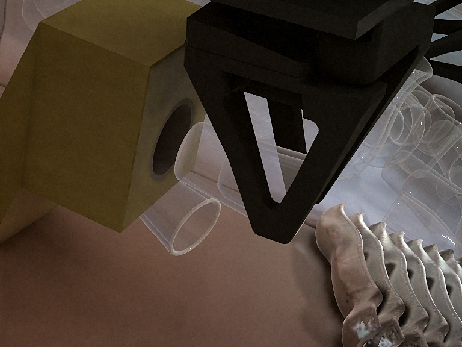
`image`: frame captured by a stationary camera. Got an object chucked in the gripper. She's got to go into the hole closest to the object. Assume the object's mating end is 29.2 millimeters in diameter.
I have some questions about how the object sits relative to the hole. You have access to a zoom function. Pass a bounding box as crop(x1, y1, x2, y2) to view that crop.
crop(120, 80, 320, 280)
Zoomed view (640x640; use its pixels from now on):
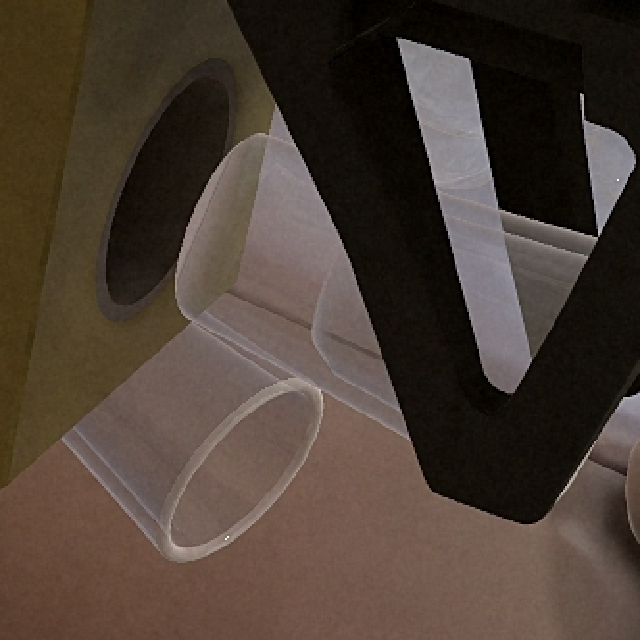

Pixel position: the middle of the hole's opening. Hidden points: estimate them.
x=168, y=191

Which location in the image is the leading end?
x=219, y=223

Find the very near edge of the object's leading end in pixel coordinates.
x=191, y=211

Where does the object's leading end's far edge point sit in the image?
x=245, y=234

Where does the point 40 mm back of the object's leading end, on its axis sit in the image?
x=513, y=349

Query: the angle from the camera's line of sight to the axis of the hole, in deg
71°

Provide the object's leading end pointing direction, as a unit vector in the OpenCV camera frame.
[-0.89, -0.38, 0.25]

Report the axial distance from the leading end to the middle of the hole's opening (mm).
6.6 mm

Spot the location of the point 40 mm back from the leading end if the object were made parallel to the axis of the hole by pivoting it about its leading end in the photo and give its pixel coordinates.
x=511, y=349

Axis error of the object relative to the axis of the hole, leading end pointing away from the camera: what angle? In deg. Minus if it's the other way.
-1

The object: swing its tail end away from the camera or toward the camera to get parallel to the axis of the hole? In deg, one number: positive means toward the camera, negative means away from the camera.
1

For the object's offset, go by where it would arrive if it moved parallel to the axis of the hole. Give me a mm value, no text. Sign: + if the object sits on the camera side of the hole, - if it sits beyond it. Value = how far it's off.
-3.0

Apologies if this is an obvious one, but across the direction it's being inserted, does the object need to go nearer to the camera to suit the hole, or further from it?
nearer

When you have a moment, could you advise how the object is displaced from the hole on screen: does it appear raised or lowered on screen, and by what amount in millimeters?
Lowered, 1.1 mm

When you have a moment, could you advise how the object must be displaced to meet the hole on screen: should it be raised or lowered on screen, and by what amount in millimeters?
Raised, 1.1 mm

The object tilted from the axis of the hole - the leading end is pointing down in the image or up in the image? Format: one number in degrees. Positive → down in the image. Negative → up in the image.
0

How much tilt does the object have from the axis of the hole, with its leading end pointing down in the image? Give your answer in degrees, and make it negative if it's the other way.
0
